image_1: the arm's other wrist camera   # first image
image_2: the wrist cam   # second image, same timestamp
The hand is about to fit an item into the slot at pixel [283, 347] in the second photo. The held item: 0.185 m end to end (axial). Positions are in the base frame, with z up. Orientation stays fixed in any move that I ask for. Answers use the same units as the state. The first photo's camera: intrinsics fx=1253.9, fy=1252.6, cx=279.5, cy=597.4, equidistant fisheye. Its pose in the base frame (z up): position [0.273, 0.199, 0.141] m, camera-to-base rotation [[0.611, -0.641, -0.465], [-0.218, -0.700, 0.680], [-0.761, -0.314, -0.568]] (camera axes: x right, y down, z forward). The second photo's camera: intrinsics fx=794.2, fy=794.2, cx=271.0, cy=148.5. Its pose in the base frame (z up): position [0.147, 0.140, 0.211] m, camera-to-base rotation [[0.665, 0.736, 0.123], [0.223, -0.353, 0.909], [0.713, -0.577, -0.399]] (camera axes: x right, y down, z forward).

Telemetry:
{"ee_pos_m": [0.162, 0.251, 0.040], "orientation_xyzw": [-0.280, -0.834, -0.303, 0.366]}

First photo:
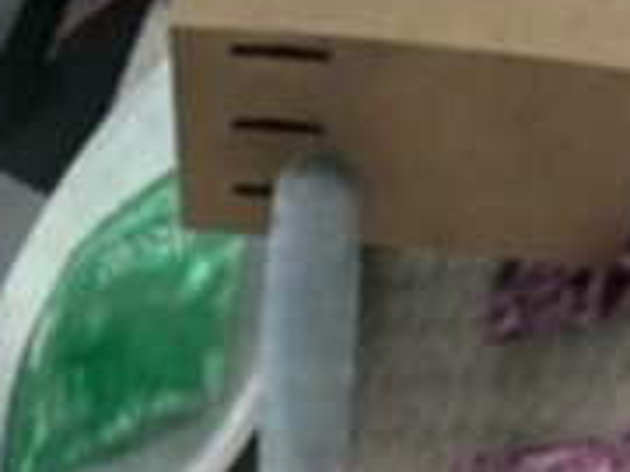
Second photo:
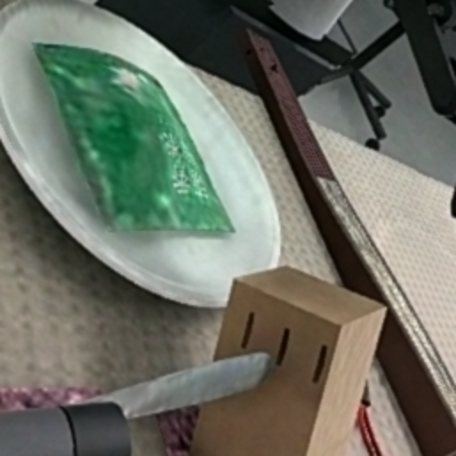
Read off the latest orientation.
[-0.280, -0.834, -0.303, 0.366]
